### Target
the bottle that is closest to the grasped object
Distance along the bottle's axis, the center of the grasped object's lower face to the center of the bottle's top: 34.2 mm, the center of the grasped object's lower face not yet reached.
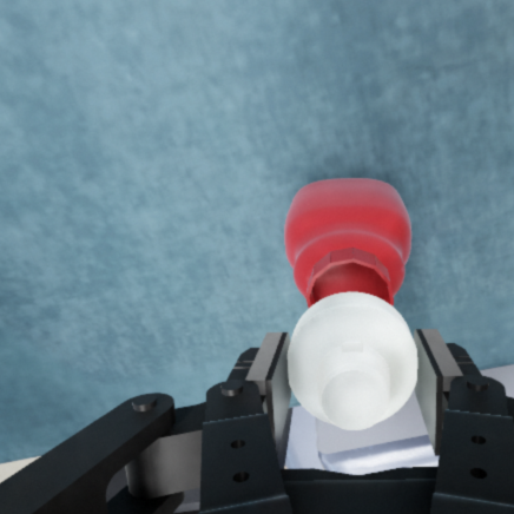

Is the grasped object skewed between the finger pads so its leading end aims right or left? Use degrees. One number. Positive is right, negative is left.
0
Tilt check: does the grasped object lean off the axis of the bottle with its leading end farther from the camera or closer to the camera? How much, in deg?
Farther, 10°
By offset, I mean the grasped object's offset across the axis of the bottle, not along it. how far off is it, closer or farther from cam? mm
farther, 2.1 mm
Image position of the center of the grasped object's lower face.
(351, 350)
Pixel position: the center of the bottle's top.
(350, 300)
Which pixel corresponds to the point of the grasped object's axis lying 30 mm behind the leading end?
(353, 391)
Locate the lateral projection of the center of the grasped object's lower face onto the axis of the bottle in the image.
(351, 344)
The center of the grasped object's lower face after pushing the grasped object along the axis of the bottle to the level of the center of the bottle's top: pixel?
(350, 304)
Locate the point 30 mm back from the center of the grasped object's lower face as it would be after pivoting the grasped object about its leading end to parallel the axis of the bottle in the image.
(353, 407)
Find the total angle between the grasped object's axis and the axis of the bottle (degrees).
10°
